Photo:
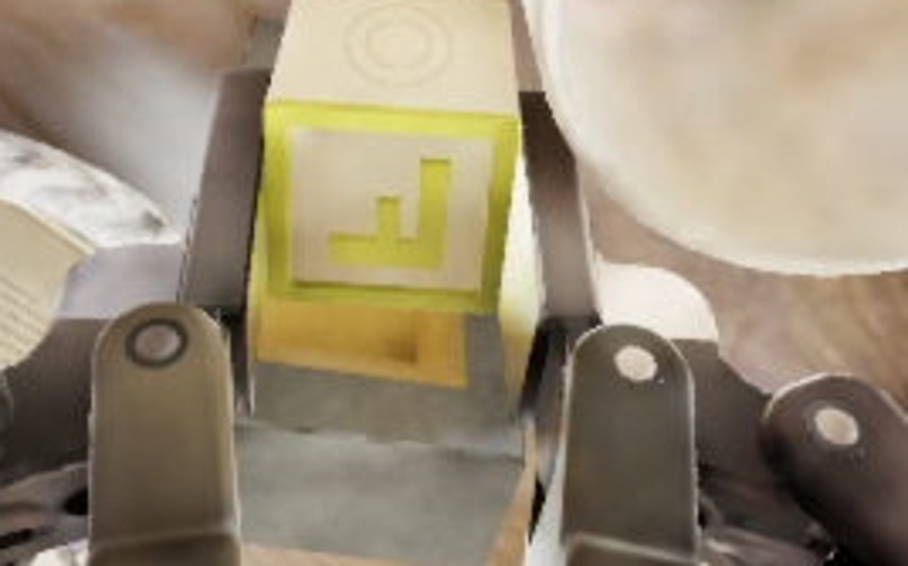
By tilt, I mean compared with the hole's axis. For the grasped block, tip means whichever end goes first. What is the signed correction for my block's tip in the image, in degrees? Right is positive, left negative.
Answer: -8°

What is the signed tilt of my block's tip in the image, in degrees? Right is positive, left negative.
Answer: 8°

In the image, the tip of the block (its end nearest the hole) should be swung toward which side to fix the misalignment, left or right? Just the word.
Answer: left

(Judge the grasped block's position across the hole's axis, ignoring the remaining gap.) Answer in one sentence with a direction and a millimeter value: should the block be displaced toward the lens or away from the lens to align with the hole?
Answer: It should be displaced 10.6 mm away from the lens.

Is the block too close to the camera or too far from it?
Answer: Too close

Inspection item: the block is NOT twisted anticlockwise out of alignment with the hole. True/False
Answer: True

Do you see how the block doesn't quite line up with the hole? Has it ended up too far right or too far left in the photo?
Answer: It's ended up too far right.

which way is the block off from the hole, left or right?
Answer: right

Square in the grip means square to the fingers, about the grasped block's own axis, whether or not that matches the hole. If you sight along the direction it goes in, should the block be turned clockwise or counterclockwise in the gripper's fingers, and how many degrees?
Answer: Counterclockwise, 3 degrees
